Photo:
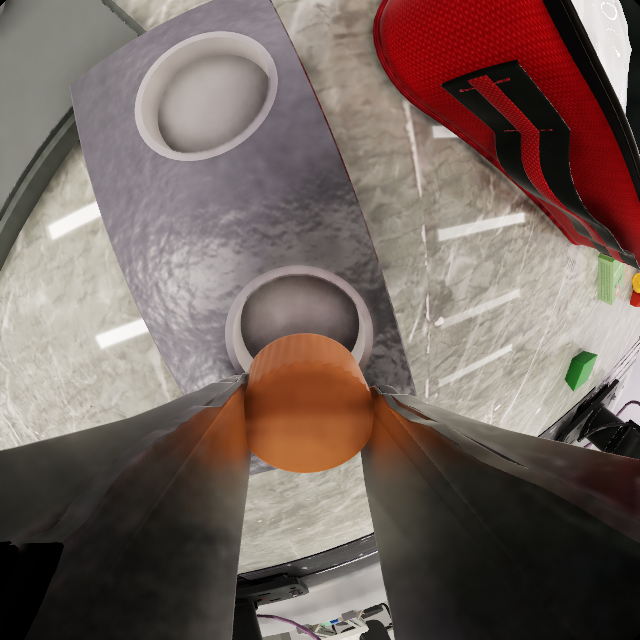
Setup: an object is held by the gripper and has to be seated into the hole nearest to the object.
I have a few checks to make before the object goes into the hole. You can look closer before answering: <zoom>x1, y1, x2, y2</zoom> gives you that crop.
<zoom>60, 170, 430, 540</zoom>
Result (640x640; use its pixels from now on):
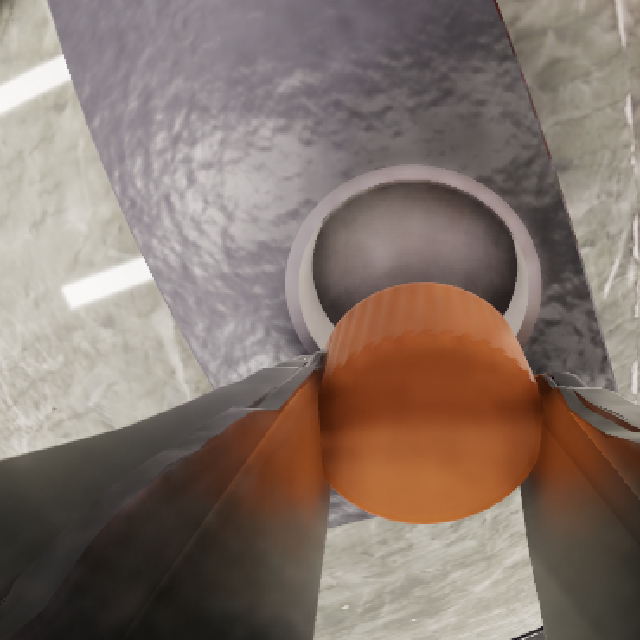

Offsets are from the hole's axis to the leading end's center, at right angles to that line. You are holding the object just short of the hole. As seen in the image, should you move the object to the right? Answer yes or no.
No

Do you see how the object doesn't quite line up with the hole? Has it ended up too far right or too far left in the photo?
It's ended up too far right.

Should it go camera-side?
Yes.

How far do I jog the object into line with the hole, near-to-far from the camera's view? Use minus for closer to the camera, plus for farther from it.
-11.5 mm

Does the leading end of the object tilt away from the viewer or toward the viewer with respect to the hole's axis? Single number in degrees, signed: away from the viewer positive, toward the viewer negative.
1.2
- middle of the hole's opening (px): x=412, y=295
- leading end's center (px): x=422, y=378
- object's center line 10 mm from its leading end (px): x=426, y=417
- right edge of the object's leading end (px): x=521, y=377
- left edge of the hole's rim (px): x=298, y=290
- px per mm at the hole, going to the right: 7.5
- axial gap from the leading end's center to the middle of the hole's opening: 2.0 mm
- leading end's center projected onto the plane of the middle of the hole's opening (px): x=422, y=371
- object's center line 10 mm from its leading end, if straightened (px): x=422, y=419
